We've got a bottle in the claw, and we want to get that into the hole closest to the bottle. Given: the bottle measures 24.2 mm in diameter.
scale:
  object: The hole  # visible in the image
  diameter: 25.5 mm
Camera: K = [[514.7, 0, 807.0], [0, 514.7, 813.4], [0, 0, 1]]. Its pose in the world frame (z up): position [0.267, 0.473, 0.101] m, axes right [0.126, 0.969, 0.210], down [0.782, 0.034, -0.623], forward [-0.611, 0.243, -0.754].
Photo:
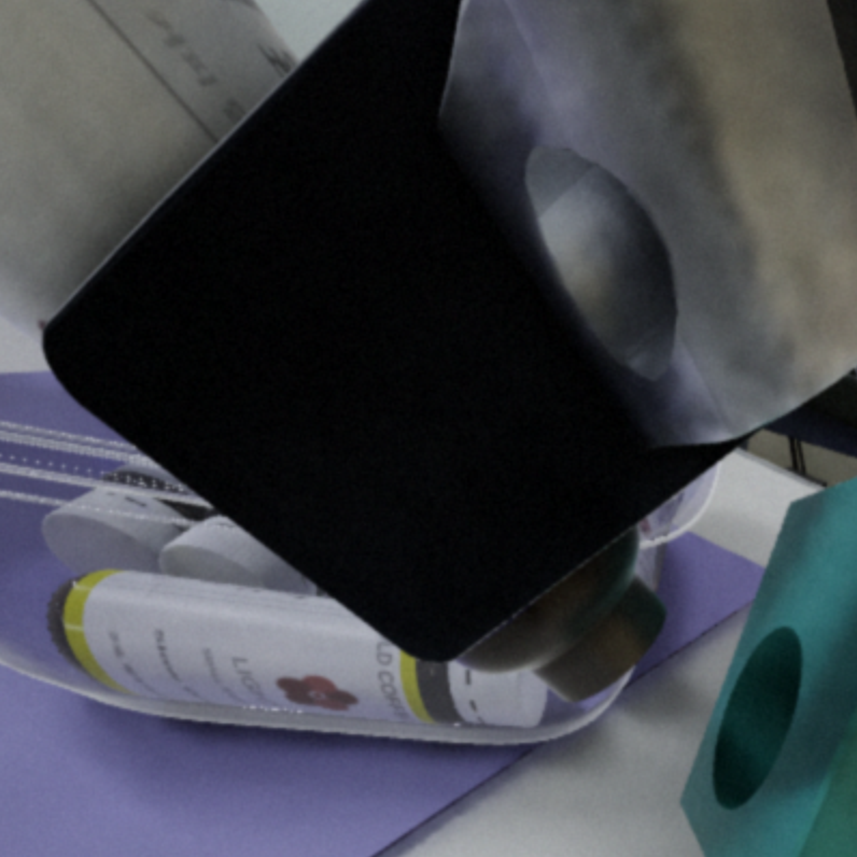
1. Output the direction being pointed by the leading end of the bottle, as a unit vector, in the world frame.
[0.04, 0.65, -0.76]

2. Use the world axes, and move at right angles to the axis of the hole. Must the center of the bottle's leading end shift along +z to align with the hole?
no

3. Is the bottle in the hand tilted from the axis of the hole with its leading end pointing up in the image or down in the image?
down

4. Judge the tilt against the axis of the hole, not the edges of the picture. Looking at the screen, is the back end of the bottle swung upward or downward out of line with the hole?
upward

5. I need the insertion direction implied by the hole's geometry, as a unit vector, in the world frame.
[0.00, 0.94, -0.34]

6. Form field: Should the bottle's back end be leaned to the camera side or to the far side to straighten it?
The back end should be leaned 16° to the far side.

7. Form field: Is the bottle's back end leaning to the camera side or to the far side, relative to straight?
The back end leans 16° to the camera side.

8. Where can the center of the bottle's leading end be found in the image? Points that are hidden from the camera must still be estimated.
(612, 649)

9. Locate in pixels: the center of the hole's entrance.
(751, 718)

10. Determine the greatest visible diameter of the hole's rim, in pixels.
193 px

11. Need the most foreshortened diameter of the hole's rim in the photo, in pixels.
66 px

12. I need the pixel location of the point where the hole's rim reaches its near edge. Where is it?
(787, 733)

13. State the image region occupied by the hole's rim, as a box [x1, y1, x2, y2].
[712, 627, 802, 809]

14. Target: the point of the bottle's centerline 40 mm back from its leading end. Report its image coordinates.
(124, 158)

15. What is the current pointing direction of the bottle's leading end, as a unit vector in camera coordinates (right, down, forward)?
[0.48, 0.53, 0.70]

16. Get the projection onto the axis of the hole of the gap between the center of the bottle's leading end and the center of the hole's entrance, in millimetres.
19.1 mm

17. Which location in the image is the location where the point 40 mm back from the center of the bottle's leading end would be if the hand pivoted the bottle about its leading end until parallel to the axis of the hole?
(88, 445)

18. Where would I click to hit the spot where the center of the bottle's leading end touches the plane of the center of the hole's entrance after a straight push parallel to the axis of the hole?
(758, 706)

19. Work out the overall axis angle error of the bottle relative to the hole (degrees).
30°
